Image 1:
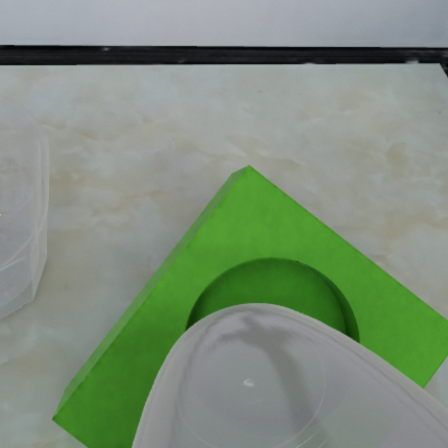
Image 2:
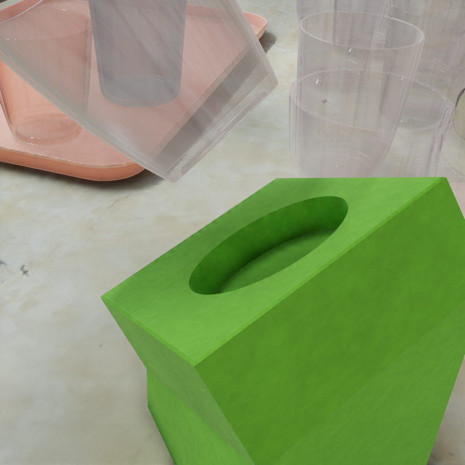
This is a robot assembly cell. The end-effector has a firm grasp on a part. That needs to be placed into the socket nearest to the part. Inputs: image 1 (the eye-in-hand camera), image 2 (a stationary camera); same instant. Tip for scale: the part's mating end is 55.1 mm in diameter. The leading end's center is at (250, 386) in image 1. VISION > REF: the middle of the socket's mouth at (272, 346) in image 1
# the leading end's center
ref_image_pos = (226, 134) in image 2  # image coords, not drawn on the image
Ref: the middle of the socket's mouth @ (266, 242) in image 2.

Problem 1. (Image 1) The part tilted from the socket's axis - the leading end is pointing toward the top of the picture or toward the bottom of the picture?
up
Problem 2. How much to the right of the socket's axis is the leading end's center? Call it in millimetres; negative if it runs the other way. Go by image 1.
-14.1
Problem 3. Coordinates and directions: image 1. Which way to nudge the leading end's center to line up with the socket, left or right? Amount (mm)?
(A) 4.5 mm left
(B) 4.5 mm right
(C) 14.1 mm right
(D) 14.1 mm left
C
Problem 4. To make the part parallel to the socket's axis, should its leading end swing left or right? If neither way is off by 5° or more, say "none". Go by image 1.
none
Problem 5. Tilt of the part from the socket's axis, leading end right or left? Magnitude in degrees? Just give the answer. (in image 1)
left, 1°
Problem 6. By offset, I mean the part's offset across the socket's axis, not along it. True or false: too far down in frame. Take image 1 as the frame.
True
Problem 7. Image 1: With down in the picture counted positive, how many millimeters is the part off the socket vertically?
2.3 mm
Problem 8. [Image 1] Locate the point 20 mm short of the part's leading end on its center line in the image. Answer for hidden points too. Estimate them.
(268, 436)
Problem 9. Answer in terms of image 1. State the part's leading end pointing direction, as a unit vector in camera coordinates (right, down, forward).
[-0.05, -0.26, 0.96]
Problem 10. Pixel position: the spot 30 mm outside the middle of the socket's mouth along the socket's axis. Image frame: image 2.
(222, 162)
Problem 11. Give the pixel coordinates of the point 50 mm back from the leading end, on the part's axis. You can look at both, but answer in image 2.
(118, 19)
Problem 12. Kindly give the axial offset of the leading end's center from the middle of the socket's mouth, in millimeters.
35.1 mm
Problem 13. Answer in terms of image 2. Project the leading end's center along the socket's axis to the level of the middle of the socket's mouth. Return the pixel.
(274, 224)
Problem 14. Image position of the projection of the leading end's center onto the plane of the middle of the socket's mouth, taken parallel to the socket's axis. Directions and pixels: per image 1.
(229, 354)
